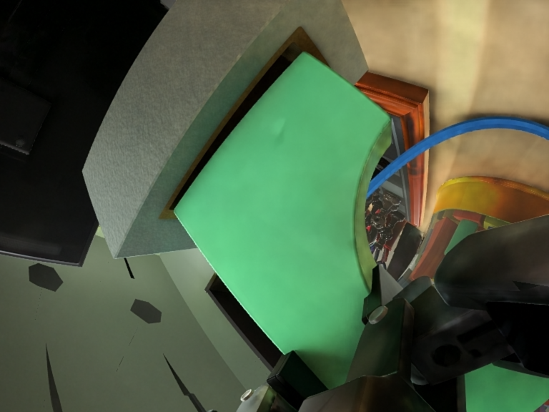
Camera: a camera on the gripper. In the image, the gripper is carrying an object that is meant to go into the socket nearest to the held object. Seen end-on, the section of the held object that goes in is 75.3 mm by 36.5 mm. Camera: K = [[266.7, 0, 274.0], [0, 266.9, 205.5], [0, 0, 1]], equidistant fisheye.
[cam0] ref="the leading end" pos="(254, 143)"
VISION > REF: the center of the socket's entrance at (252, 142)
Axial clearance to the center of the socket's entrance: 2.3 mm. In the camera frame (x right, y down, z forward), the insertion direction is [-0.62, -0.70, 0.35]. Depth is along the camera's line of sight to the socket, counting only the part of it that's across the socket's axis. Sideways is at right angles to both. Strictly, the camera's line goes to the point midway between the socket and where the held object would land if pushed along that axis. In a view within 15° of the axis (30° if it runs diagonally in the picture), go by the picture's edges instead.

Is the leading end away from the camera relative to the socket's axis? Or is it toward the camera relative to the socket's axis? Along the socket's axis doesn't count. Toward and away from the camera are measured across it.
toward
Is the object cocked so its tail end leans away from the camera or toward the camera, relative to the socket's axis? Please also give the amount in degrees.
away, 4 degrees
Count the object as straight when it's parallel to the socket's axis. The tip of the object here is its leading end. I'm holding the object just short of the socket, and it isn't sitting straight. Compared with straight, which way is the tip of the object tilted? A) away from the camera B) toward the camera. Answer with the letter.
B
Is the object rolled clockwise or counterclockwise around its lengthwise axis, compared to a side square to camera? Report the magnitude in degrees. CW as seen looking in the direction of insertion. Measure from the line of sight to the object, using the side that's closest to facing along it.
counterclockwise, 12 degrees
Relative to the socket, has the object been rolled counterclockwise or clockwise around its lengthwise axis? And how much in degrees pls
clockwise, 1 degree
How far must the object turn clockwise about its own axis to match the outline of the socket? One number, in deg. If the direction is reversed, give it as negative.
-1
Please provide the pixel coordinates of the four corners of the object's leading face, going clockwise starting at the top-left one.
(302, 48), (328, 89), (224, 208), (171, 210)
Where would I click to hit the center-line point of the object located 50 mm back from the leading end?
(345, 238)
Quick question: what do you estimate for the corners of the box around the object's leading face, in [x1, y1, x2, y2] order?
[171, 48, 328, 210]
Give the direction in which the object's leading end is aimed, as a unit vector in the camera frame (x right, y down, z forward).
[-0.64, -0.72, 0.28]
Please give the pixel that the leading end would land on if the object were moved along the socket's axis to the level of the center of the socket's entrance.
(250, 139)
